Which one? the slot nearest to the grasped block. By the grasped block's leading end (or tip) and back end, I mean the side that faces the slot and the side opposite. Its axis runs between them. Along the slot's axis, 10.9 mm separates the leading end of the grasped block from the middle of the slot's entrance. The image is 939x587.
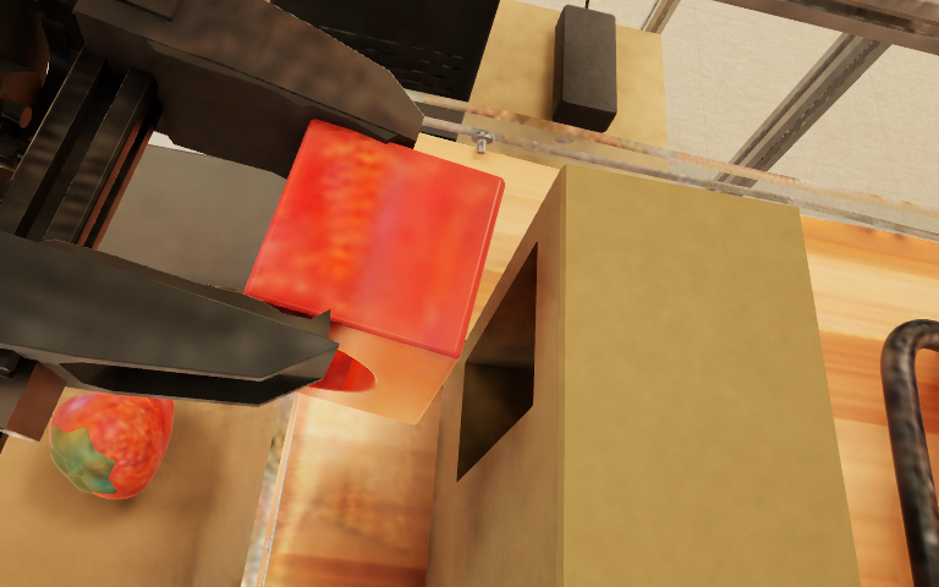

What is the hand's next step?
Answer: Tilt the grasped block's back end 8° down in the image and 4° toward the camera, pivoting on its leading end. Roll it 7° counterclockwise, as seen from its back end. Move the grasped block 9 mm down in the image and 14 mm away from the camera. Then push it straight in.
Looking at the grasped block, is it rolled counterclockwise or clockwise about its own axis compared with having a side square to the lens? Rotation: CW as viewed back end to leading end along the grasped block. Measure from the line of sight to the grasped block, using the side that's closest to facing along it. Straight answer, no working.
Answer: Counterclockwise
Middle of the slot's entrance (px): (491, 378)
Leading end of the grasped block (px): (454, 324)
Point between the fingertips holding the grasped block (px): (370, 262)
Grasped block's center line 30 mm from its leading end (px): (291, 276)
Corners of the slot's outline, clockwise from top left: (537, 239), (533, 405), (456, 483), (465, 362)
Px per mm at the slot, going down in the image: 5.0
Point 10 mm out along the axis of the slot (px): (442, 372)
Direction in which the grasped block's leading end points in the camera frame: [0.96, 0.28, 0.08]
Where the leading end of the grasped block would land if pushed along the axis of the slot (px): (513, 332)
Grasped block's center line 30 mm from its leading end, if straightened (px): (284, 299)
